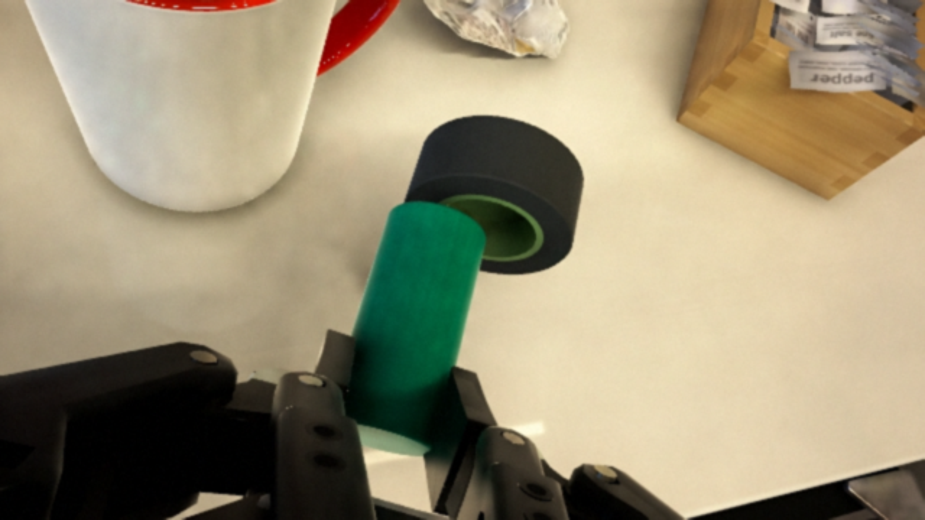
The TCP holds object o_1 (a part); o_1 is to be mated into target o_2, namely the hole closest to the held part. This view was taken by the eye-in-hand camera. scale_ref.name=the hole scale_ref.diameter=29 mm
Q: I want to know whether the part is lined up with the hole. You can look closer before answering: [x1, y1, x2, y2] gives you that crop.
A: [210, 50, 610, 450]
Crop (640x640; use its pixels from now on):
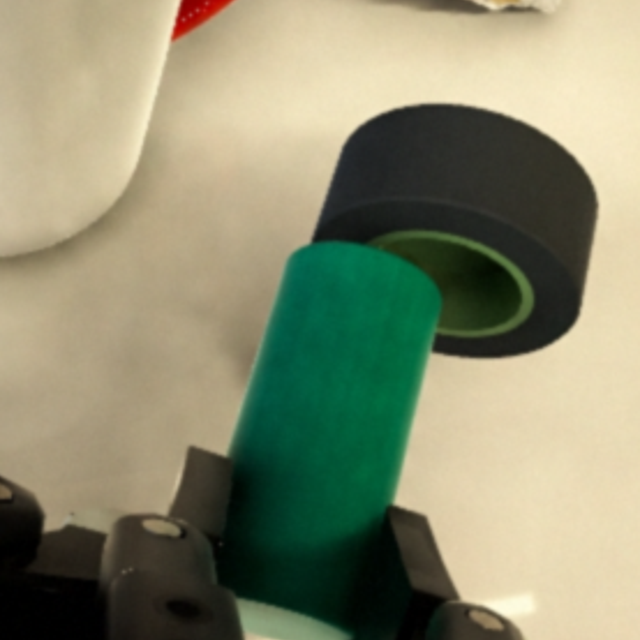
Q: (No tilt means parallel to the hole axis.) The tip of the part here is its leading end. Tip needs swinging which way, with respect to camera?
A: Away from the camera.
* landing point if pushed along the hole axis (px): (371, 259)
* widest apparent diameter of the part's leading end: 162 px
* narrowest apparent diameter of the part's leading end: 75 px
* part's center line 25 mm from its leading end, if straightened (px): (327, 407)
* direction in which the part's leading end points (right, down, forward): [0.22, -0.87, 0.44]
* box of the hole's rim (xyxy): [364, 237, 522, 330]
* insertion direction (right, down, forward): [0.23, -0.84, 0.49]
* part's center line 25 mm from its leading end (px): (328, 411)
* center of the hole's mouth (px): (442, 286)
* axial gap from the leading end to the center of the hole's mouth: 5.2 mm
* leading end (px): (364, 283)
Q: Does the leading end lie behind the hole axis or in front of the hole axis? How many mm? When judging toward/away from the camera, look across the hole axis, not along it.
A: 2.5 mm in front
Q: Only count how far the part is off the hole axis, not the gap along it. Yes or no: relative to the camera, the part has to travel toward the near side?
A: No
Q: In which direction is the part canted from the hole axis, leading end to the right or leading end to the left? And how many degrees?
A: 1 degree left
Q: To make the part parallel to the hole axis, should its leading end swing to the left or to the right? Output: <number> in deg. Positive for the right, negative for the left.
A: +1
